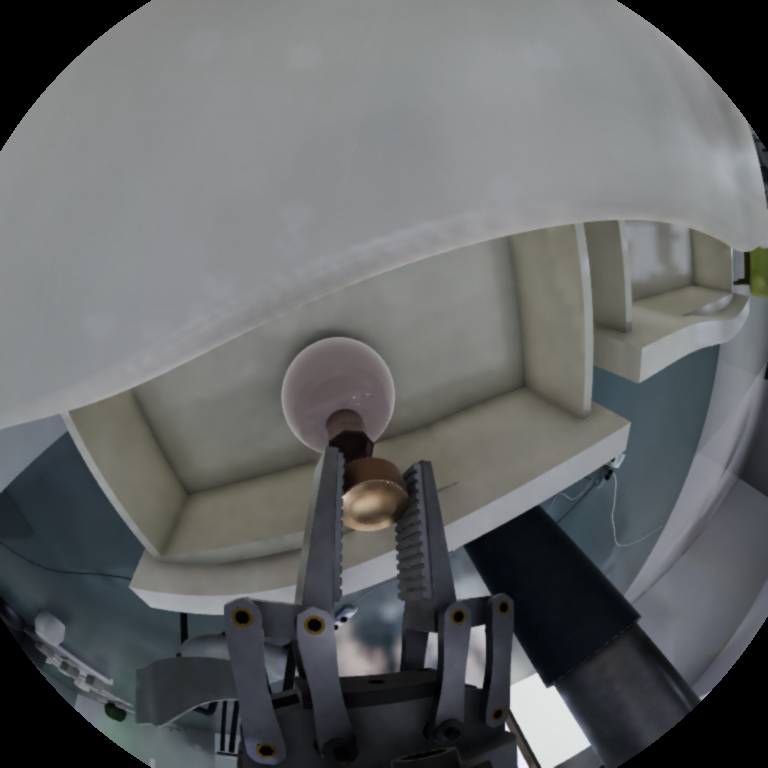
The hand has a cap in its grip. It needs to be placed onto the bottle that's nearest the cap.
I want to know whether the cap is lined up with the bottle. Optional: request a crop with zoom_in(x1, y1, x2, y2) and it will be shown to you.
zoom_in(320, 410, 440, 530)
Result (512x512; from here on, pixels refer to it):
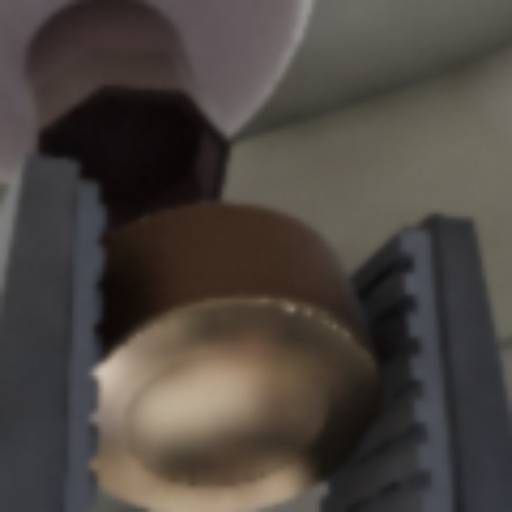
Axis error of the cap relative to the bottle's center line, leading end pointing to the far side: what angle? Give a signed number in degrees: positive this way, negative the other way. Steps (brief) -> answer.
If it were straight, the cap would be seen about 38° from end-on
It's seen about 44° from end-on
Its rear end leans 44 - 38 = 6° to the far side, so its leading end points to the near side
Answer: -6
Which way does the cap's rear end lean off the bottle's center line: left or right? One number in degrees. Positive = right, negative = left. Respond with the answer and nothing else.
-3
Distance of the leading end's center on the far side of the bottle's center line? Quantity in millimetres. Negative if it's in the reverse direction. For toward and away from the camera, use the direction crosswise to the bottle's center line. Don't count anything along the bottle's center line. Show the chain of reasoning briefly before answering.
Leading end at (204, 314), bottle at (130, 174)
Gap along the axis ≈ 26.8 mm
Pushed straight on, it lands at (164, 176)
Its miss has a component of 10.2 px to the far side
Scale that way ≈ 7.36 px/mm
Offset = 10.2 / 7.36 = 1.4 mm
Answer: +1.4
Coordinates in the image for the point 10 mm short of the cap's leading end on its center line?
(220, 386)
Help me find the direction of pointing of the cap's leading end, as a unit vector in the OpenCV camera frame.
[-0.19, -0.42, 0.89]
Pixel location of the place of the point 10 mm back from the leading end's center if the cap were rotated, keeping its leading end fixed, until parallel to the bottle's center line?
(223, 378)
